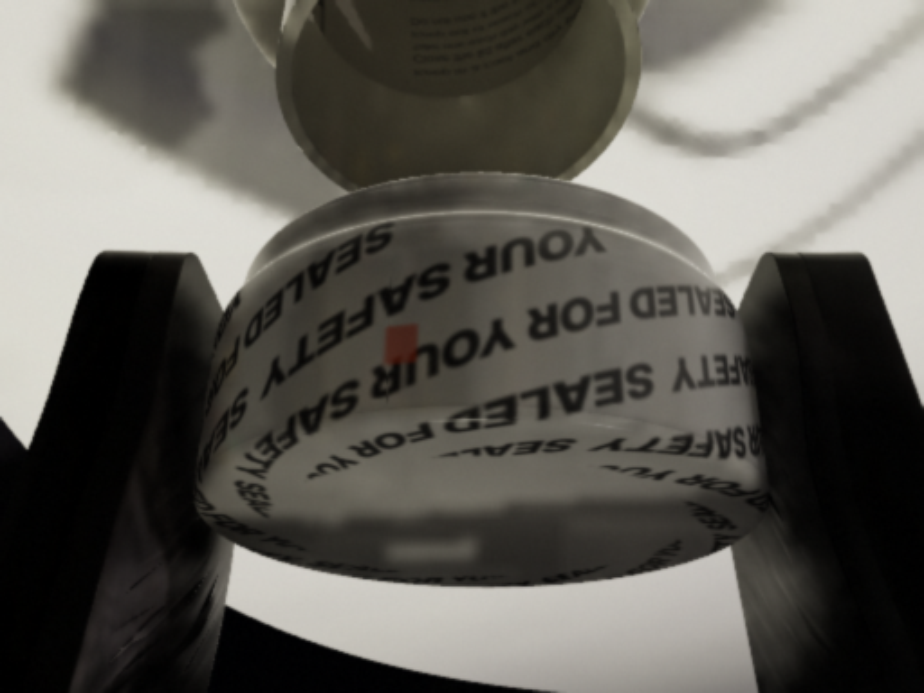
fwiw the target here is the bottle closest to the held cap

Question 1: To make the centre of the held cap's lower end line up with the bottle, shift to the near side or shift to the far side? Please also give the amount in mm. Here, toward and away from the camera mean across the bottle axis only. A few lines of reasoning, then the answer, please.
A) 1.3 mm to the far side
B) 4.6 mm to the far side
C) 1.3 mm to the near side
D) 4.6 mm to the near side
Leading end at (479, 317), bottle at (460, 93)
Gap along the axis ≈ 21.7 mm
Pushed straight on, it lands at (458, 133)
Its miss has a component of 38.9 px to the far side
Scale that way ≈ 8.51 px/mm
Offset = 38.9 / 8.51 = 4.6 mm
So: D

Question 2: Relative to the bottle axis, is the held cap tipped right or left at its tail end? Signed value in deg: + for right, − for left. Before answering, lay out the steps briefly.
Leading end at (479, 317)
10 mm back along its center line: (479, 433)
If it were straight, that would be at (492, 426)
The difference has a component of 13.5 px left
At about 13.45 px/mm, that's 13.5 / 13.45 = 1.0 mm
Its tail end leans asin(1.0 / 10) = 6° that way, so its leading end points right
So: -6

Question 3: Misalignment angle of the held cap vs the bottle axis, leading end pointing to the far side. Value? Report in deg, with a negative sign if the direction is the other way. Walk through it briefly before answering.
If it were straight, the held cap would be seen about 54° from end-on
It's seen about 60° from end-on
Its tail end leans 60 - 54 = 6° to the far side, so its leading end points to the near side
So: -6
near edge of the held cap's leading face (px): (457, 168)
